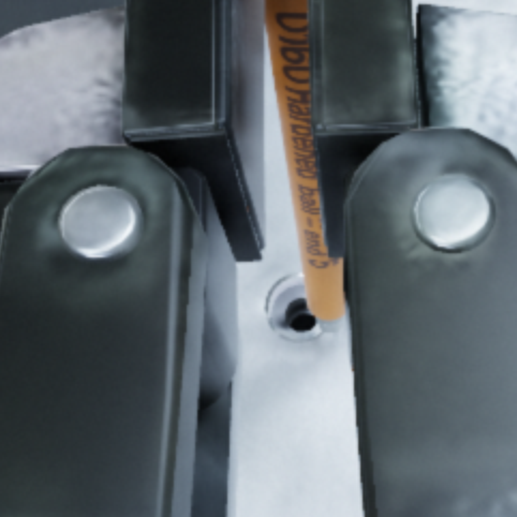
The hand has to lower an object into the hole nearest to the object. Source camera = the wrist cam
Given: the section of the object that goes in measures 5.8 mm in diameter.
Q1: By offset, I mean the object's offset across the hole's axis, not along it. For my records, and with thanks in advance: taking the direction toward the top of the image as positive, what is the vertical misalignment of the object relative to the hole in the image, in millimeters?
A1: -4 mm
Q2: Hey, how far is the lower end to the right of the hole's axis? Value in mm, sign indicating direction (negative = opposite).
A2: 6
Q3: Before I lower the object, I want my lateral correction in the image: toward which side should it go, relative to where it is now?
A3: The left.
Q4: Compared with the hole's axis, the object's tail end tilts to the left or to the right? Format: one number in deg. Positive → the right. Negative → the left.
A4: -0.6
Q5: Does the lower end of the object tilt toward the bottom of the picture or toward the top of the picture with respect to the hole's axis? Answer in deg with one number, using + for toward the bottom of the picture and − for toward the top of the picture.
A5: 8.0
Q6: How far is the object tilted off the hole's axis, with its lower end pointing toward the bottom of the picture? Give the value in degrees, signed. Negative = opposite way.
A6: 8.0
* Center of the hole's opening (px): (300, 307)
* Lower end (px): (331, 322)
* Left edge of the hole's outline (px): (267, 307)
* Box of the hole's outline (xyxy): [268, 275, 331, 339]
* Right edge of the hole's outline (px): (332, 306)
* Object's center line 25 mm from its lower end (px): (325, 268)
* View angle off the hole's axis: 13.2°
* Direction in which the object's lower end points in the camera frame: [0.04, 0.47, 0.88]
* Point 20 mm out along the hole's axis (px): (293, 280)
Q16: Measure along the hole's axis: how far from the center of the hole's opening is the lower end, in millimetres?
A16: Hard to tell when looking along the axis: roughly 0 to 14 mm. A look from the side would settle it.
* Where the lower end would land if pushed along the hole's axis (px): (332, 326)
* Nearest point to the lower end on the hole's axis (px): (299, 303)
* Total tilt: 8.0°
